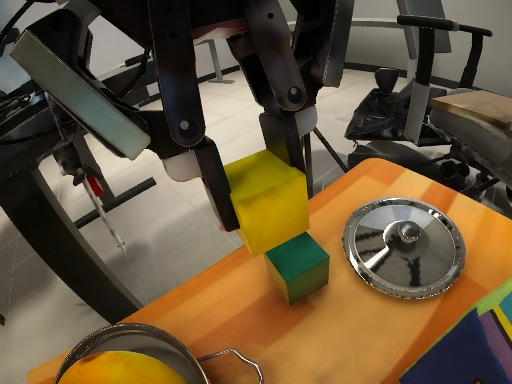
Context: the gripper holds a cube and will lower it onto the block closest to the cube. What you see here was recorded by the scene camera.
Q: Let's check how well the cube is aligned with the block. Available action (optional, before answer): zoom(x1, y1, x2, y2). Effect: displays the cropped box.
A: zoom(130, 130, 350, 350)
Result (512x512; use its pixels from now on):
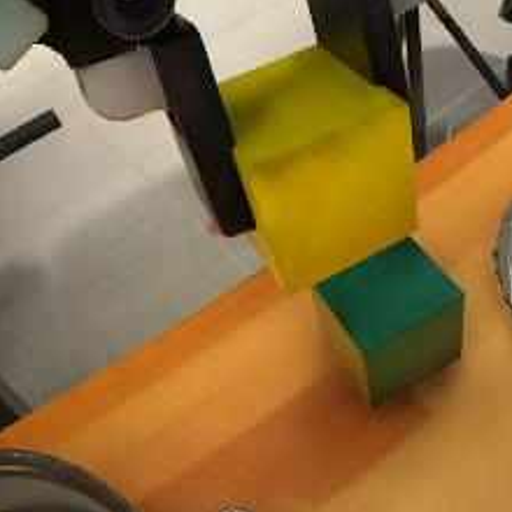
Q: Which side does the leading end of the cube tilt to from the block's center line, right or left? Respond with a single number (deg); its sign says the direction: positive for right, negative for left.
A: +1
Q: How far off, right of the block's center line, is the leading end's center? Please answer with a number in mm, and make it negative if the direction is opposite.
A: -12.1
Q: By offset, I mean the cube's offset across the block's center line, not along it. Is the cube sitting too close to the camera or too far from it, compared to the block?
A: Too close
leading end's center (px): [318, 218]
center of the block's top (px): [383, 283]
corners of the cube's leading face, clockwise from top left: [227, 206], [341, 154], [421, 230], [288, 300]
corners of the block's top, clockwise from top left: [303, 272], [400, 223], [468, 294], [363, 354]
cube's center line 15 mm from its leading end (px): [305, 160]
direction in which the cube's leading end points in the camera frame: [0.19, 0.80, 0.57]
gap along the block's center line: 31.5 mm
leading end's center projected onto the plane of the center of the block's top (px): [337, 311]
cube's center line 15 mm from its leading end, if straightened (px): [306, 161]
